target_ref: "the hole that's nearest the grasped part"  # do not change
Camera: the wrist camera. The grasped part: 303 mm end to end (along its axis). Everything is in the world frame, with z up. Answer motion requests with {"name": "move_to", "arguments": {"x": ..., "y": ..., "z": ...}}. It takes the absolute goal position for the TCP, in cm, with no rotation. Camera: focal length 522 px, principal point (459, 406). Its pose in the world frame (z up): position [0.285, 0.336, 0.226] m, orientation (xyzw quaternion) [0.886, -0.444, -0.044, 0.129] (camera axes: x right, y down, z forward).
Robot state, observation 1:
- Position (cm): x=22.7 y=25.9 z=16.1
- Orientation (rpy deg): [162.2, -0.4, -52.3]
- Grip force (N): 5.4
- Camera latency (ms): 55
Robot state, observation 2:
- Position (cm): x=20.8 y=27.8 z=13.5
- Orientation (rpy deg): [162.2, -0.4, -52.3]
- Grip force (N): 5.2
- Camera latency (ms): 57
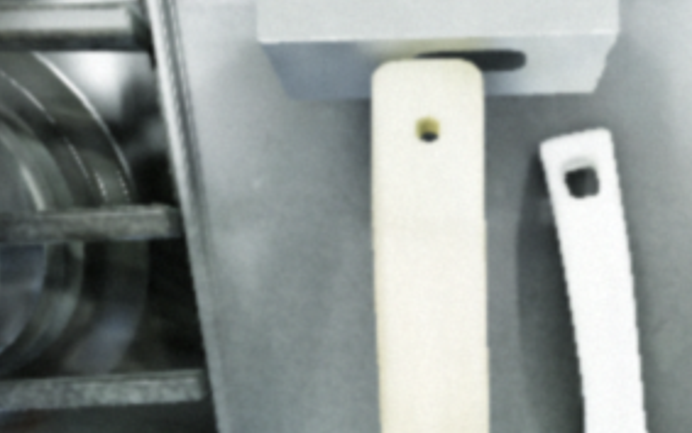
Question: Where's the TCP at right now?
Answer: x=20.8 y=27.8 z=13.5
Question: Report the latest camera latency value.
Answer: 57 ms
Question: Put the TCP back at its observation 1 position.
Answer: {"name": "move_to", "arguments": {"x": 22.7, "y": 25.9, "z": 16.1}}
